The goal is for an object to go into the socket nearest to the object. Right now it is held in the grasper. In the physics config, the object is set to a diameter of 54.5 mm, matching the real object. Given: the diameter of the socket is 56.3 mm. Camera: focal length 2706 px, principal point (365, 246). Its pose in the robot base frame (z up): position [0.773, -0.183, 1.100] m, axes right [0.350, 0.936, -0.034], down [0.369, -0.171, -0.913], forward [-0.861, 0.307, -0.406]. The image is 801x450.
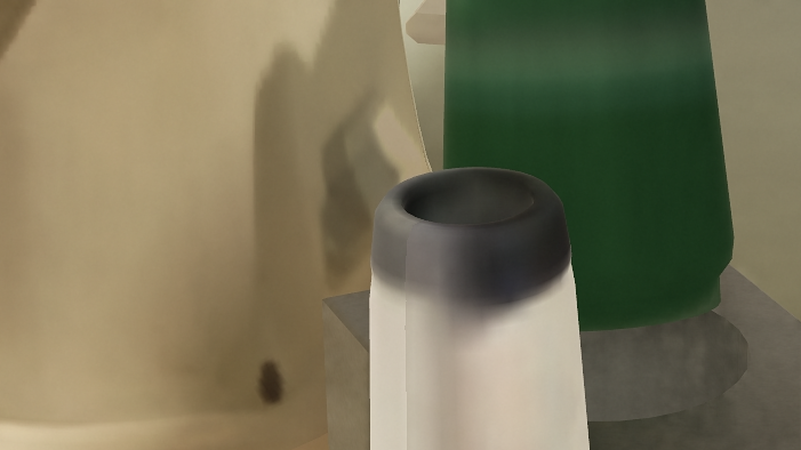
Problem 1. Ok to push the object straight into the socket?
No. Tilt the object's tail end 3° to the right and 15° toward the viewer, pivoting on its bottom. Shift the object 1 mm to the right and 5 mm toward the viewer. Then push it straight in.

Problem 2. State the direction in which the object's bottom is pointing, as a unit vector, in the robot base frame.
[0.25, -0.06, -0.97]

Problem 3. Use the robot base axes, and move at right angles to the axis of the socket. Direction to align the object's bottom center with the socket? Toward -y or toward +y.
-y

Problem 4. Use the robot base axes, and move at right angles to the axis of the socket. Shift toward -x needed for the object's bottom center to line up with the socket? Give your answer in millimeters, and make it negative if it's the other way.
-5

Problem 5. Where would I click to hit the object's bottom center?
(590, 306)

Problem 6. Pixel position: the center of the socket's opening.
(597, 351)

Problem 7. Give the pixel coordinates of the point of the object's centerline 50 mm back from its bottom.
(576, 41)

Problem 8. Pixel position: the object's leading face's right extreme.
(720, 300)

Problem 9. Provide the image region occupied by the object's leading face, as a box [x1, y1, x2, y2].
[461, 282, 720, 332]

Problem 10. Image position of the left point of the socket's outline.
(447, 350)

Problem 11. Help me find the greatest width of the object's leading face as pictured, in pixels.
259 px

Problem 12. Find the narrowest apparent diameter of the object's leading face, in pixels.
48 px

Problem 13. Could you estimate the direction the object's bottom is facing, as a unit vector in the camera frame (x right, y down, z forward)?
[0.06, 0.99, 0.16]

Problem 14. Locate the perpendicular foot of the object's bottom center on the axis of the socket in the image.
(598, 318)

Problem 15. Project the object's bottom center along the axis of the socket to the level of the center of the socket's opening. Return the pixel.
(590, 338)

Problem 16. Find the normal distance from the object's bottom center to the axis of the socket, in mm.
5 mm
